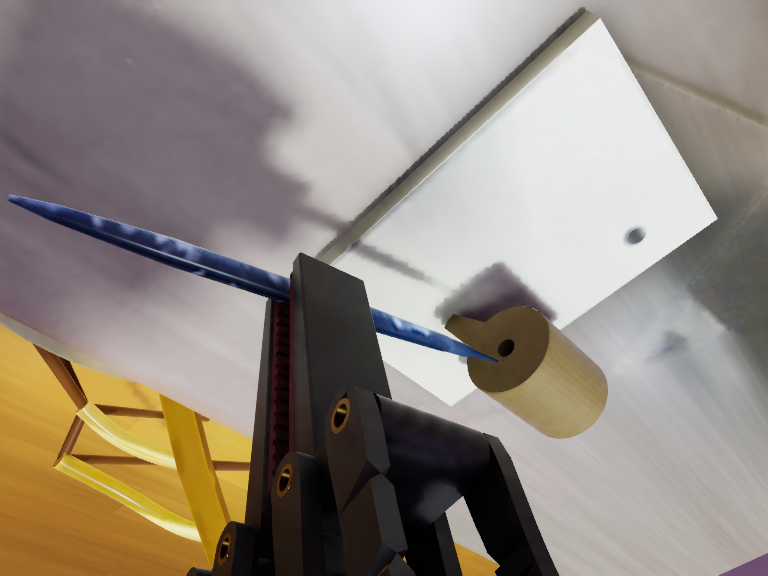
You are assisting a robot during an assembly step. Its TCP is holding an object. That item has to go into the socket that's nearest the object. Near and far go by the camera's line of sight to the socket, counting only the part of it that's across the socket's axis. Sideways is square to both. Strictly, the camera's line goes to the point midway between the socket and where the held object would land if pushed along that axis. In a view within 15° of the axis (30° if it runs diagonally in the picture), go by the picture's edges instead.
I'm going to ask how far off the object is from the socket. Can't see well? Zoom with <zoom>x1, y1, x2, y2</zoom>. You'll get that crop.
<zoom>430, 320, 540, 430</zoom>
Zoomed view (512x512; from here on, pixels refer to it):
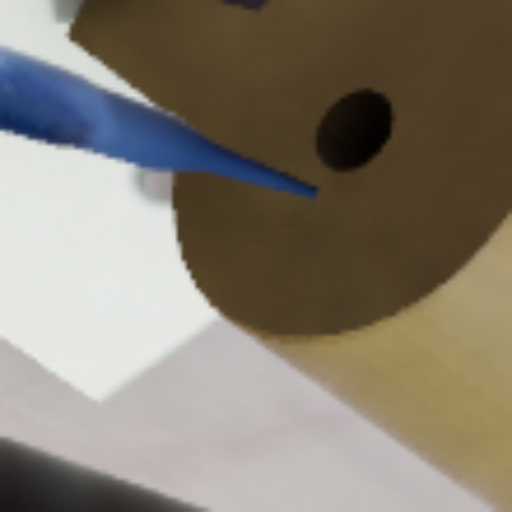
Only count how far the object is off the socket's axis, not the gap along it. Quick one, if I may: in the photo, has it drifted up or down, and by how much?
Down, 6.0 mm
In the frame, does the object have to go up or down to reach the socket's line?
It has to go up in the frame.
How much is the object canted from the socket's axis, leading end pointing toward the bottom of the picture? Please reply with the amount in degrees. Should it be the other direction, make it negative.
-14
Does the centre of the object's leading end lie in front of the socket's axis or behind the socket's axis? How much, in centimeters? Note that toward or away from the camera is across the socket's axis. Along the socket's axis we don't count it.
0.32 cm in front
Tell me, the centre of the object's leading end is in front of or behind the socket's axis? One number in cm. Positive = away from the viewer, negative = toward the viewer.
-0.32
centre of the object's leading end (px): (314, 192)
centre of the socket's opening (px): (353, 130)
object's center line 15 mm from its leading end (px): (179, 147)
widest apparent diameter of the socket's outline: 91 px
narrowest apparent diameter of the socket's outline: 65 px
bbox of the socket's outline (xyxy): [315, 89, 393, 171]
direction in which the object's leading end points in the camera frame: [0.80, 0.30, 0.52]
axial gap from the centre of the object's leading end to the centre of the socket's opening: 0.23 cm
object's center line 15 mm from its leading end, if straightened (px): (204, 106)
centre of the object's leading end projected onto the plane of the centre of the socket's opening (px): (330, 204)
